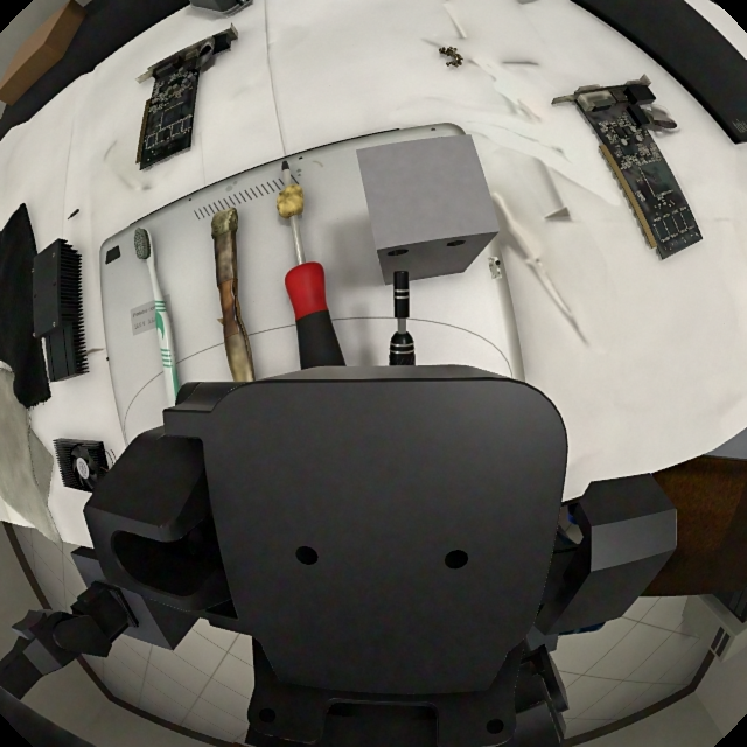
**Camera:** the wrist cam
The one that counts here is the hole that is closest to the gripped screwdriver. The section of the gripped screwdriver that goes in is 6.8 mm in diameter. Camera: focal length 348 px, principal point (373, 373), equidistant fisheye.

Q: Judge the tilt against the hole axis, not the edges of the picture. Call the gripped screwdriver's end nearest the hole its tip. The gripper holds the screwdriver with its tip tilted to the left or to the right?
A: The tip is tilted to the right.
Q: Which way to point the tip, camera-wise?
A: Away from the camera.
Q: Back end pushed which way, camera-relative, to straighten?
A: Toward the camera.
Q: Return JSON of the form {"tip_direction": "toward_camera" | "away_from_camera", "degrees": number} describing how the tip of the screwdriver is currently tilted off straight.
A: {"tip_direction": "toward_camera", "degrees": 17}
